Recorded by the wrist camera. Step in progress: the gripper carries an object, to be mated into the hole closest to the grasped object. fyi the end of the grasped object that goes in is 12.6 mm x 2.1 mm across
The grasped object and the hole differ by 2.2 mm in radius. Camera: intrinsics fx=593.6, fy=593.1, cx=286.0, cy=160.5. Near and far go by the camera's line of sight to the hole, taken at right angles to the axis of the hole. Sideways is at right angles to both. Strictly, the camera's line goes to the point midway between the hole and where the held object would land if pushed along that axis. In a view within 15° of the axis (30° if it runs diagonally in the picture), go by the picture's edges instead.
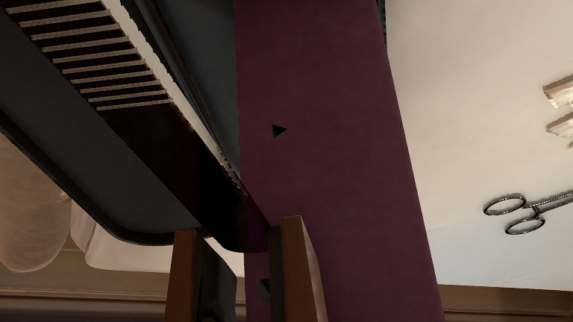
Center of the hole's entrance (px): [290, 286]
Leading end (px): [255, 248]
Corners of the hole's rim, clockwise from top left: [260, 279], [319, 270], [321, 293], [261, 301]
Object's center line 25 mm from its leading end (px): [228, 214]
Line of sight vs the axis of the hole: 21 degrees
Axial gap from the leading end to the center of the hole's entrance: 32 mm
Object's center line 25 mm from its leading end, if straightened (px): [226, 201]
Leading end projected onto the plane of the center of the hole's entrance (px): [282, 292]
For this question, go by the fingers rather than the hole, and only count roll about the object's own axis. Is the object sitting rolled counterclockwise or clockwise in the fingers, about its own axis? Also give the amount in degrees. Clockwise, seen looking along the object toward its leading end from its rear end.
3 degrees clockwise
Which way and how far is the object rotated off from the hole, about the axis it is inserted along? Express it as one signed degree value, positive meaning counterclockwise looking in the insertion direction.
-4°
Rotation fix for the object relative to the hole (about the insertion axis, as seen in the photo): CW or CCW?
CCW
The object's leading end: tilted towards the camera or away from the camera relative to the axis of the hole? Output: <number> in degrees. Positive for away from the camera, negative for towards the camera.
6
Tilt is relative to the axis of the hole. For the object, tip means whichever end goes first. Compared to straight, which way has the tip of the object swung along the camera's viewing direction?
Away from the camera
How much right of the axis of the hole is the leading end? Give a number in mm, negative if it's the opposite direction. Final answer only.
-3
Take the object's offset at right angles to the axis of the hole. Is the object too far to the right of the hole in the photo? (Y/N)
N
